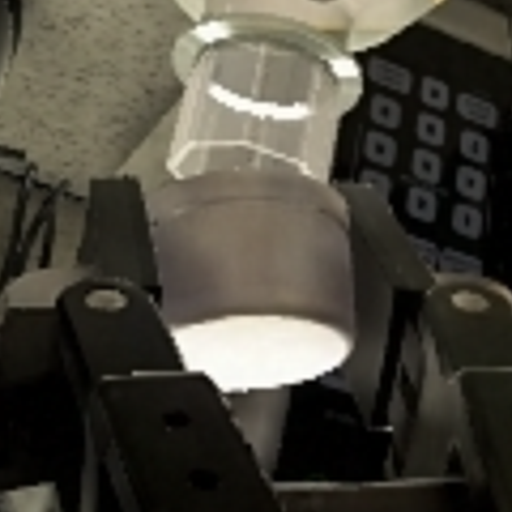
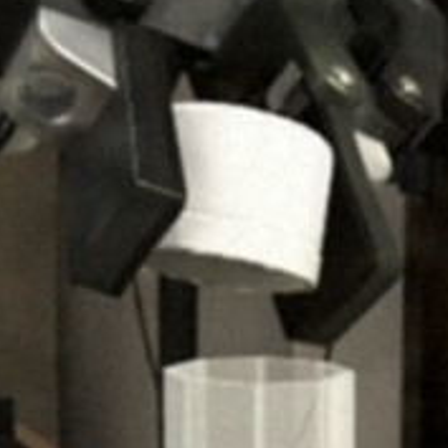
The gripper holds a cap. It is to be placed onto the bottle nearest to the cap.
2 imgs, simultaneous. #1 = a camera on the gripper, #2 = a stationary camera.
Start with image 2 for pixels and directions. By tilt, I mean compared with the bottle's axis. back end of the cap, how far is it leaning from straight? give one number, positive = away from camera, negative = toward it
+10°
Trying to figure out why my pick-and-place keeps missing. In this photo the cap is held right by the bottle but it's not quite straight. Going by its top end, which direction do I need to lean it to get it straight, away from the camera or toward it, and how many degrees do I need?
Toward the camera, 10°
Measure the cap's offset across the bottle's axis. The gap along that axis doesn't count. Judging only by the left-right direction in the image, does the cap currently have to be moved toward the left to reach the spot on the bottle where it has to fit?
No
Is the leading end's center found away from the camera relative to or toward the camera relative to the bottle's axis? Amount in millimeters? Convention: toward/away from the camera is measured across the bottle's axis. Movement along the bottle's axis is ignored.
away, 11.1 mm
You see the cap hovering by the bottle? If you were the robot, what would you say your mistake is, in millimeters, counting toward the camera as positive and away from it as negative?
-11.1 mm
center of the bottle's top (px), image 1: (244, 180)
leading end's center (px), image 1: (241, 217)
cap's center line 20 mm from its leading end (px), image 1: (246, 344)
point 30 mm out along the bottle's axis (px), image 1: (205, 351)
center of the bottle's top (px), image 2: (258, 370)
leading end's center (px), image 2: (210, 274)
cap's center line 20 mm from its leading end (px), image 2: (235, 146)
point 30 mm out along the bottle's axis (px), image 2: (262, 154)
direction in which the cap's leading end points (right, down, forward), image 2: [-0.14, 0.97, -0.21]
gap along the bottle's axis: 12.6 mm
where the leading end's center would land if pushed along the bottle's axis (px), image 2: (209, 358)
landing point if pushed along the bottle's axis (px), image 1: (256, 144)
